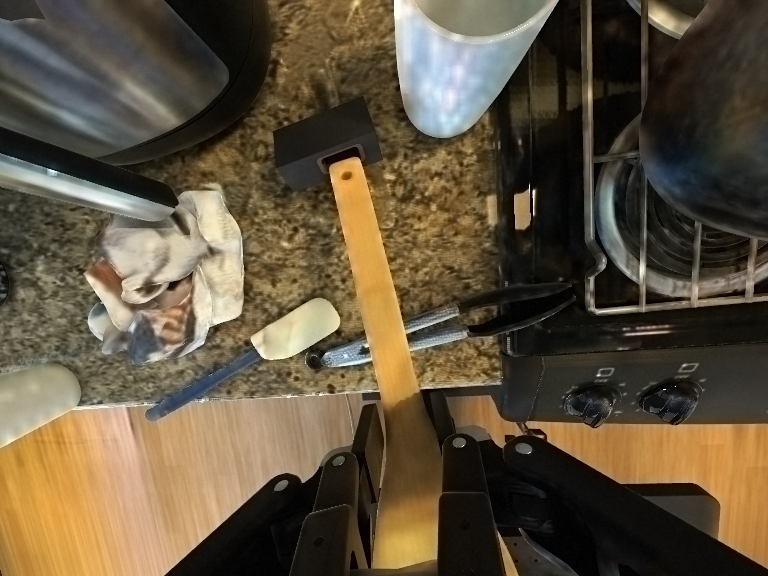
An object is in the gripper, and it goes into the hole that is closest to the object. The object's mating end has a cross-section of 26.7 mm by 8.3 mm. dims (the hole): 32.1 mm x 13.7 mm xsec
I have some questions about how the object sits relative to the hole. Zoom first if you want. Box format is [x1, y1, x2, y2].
[260, 120, 400, 260]
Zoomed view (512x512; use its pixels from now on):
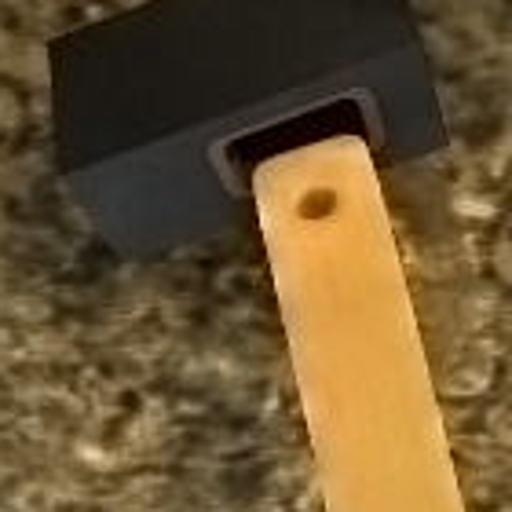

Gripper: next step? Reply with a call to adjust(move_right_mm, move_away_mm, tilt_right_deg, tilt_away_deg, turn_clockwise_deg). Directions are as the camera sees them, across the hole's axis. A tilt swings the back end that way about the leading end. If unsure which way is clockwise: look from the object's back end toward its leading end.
adjust(-1.7, -0.3, 0, -1, -2)
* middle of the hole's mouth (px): [298, 145]
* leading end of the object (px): [308, 157]
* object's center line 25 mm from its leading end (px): [328, 237]
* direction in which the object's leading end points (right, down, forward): [-0.23, -0.88, 0.41]
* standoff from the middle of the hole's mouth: 4.2 mm
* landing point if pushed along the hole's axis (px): [305, 145]
